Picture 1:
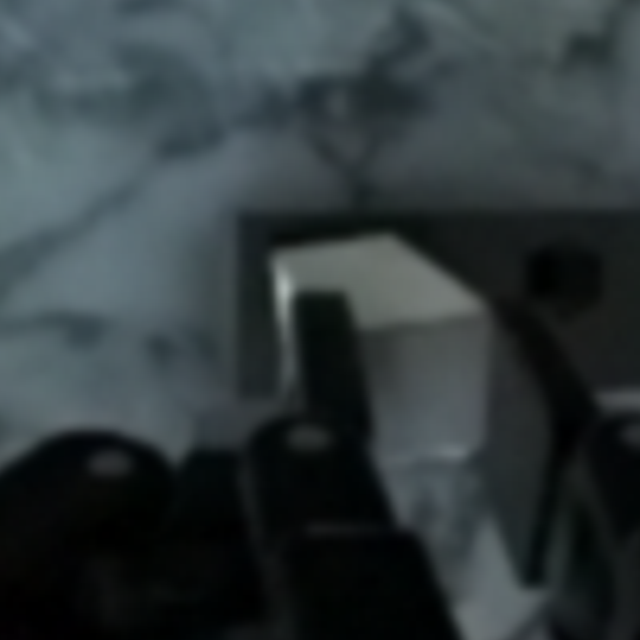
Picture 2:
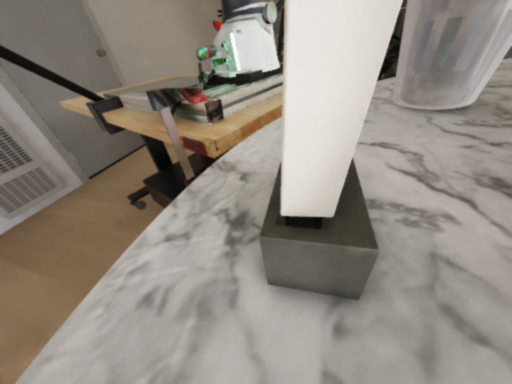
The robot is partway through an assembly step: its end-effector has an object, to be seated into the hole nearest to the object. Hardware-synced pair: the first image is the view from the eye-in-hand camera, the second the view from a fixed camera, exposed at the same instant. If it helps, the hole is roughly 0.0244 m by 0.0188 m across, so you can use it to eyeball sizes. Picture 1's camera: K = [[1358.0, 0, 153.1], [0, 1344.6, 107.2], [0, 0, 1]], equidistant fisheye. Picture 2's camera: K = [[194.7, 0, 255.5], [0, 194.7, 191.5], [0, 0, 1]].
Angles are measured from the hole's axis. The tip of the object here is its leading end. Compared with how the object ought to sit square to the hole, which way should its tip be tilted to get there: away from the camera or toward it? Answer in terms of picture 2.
Toward it

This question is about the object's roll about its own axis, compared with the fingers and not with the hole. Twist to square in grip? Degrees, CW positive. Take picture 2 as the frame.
+9°

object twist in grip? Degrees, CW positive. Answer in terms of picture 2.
-9°

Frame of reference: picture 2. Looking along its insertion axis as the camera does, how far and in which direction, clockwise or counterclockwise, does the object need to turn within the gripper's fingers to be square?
It needs to turn 9° clockwise in the fingers.

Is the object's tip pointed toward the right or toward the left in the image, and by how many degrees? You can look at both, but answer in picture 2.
Toward the left, 4°

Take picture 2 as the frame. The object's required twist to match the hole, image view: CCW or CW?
CW
